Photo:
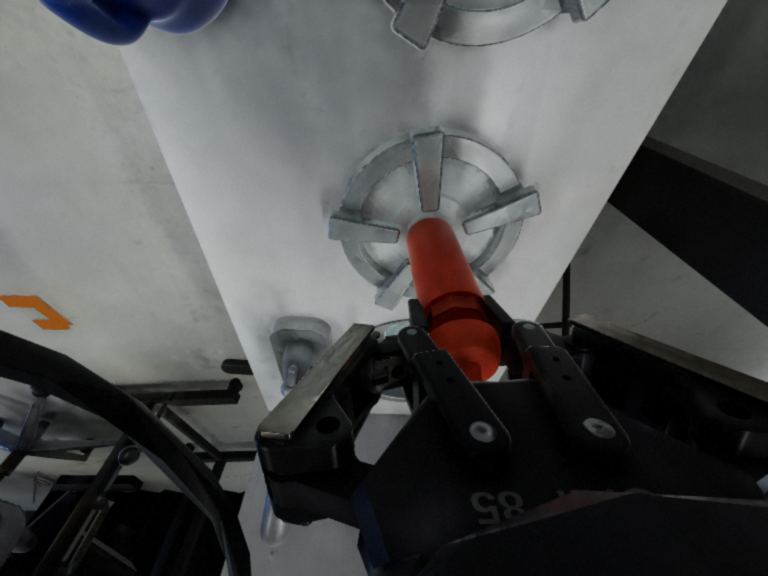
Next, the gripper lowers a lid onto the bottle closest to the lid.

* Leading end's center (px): (460, 346)
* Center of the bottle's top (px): (457, 326)
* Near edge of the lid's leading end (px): (453, 319)
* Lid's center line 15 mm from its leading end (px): (467, 372)
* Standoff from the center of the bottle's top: 11.6 mm
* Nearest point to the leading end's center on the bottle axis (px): (461, 345)
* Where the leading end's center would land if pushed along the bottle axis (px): (455, 327)
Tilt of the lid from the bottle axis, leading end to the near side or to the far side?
Far side
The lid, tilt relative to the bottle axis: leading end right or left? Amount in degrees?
Left, 1.2 degrees
